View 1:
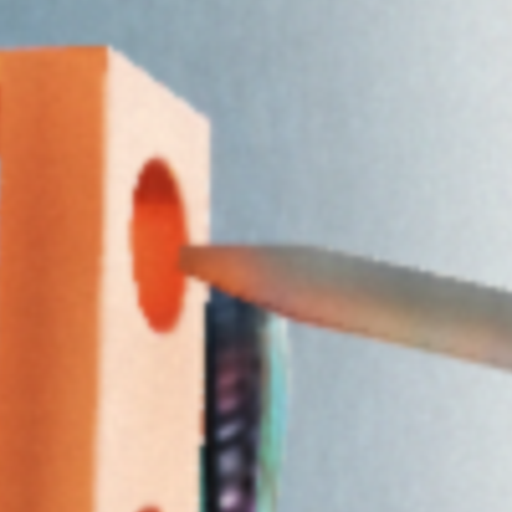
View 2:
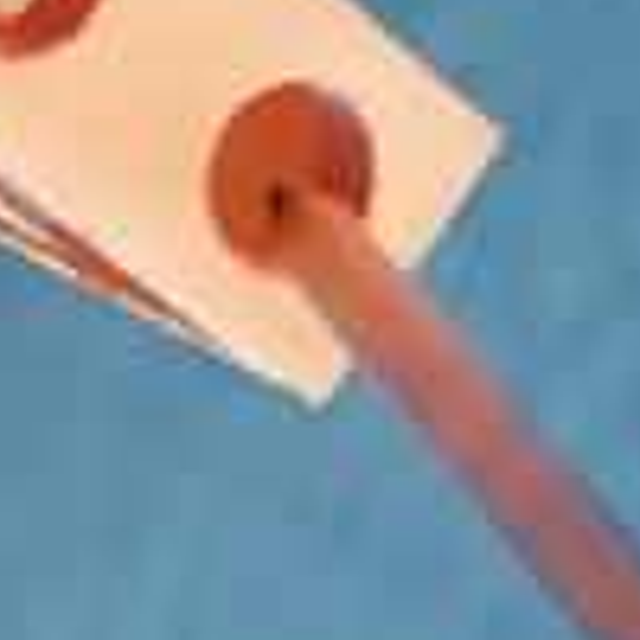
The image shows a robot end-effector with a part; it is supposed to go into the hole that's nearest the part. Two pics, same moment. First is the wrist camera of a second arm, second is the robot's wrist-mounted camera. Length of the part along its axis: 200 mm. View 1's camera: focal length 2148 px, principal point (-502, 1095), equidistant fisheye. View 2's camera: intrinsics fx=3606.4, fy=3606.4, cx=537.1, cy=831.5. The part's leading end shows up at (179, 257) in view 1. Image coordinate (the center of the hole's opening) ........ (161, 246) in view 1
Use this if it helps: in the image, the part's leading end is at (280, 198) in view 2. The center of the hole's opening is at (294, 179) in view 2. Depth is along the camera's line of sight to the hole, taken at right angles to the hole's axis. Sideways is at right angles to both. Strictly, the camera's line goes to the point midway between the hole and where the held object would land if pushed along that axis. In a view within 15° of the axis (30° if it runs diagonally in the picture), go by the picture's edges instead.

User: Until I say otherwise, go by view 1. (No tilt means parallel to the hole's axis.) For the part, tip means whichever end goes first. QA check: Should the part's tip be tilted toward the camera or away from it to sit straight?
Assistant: The tip should be tilted 10.6° away from the camera.
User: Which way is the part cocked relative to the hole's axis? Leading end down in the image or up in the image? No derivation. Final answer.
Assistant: up
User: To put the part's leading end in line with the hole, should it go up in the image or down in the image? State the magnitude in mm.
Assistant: up, 0.8 mm
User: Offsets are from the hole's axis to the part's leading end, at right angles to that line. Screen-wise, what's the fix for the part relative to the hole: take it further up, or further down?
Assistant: Take it further up on the screen.
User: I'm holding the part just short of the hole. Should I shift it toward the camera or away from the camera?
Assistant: I should shift it toward the camera.
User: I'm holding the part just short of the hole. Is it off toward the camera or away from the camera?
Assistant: It's off away from the camera.
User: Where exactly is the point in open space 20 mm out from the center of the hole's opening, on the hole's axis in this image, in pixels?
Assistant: (438, 251)
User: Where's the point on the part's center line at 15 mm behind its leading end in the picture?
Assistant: (386, 301)
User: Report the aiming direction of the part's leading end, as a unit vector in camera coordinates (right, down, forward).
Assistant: [-0.90, -0.27, 0.35]
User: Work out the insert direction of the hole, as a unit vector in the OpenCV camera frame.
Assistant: [-0.80, -0.16, 0.57]
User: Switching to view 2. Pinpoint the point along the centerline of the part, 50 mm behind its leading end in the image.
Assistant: (516, 479)
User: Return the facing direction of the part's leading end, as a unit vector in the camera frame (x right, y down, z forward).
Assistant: [-0.31, -0.45, 0.84]
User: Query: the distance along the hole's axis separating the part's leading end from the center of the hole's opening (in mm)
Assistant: 0.8 mm
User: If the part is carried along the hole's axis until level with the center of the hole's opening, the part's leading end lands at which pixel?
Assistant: (275, 195)
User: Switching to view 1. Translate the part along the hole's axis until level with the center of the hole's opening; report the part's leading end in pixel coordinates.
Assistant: (169, 257)
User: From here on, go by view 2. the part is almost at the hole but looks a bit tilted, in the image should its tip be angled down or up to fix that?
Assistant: its tip should be angled down.
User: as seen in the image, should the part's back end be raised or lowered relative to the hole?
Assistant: it should be raised.
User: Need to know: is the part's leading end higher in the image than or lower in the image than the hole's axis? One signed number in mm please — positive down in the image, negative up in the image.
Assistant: 1.5
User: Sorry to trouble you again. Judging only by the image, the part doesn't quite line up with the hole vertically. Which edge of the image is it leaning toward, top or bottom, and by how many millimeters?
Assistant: Bottom, 1.5 mm
